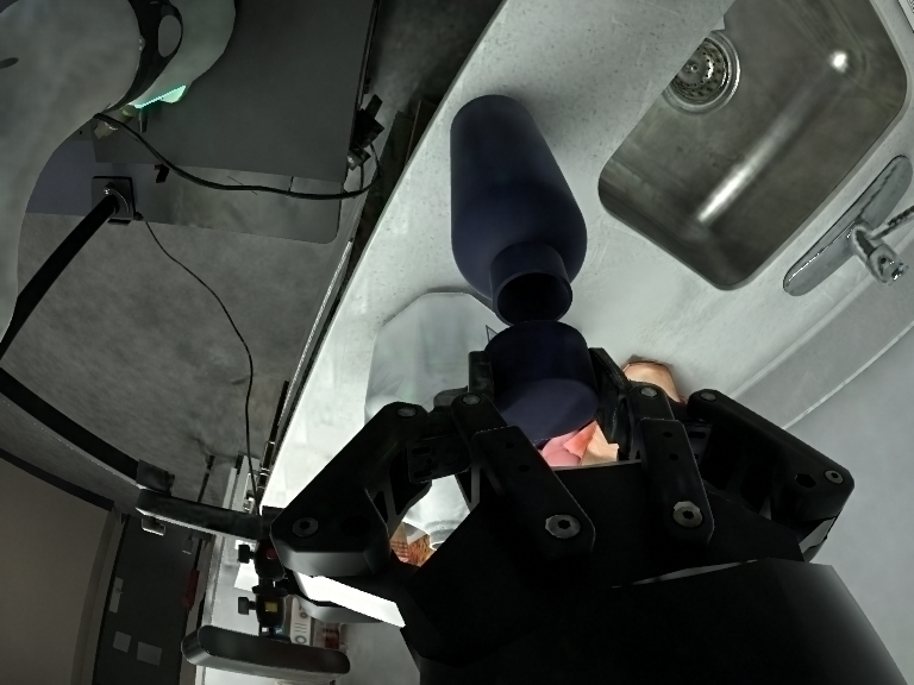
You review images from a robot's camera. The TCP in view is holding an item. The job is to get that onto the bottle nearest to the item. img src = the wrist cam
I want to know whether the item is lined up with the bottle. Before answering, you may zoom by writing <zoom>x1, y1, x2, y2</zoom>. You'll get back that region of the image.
<zoom>430, 210, 640, 420</zoom>
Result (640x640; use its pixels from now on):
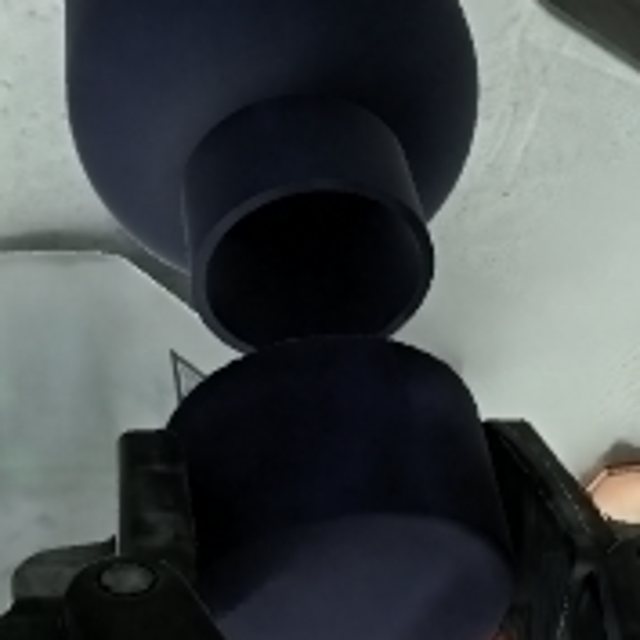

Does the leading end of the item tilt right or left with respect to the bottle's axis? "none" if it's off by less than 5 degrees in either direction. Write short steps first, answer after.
Leading end at (320, 443)
20 mm back along its center line: (339, 570)
If it were straight, that would be at (341, 567)
The difference has a component of 2.1 px left
At about 8.17 px/mm, that's 2.1 / 8.17 = 0.3 mm
Its back end leans asin(0.3 / 20) = 1° that way, so its leading end points right
Answer: none

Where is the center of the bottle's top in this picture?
(313, 277)

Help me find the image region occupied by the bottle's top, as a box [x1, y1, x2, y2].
[191, 179, 433, 365]

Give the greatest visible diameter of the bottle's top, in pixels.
244 px

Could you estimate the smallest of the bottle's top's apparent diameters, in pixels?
181 px

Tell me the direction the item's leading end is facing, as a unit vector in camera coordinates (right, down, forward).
[-0.01, -0.75, 0.66]

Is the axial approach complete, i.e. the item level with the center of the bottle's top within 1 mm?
No

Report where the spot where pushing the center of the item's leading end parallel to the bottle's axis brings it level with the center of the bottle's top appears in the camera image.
(290, 282)
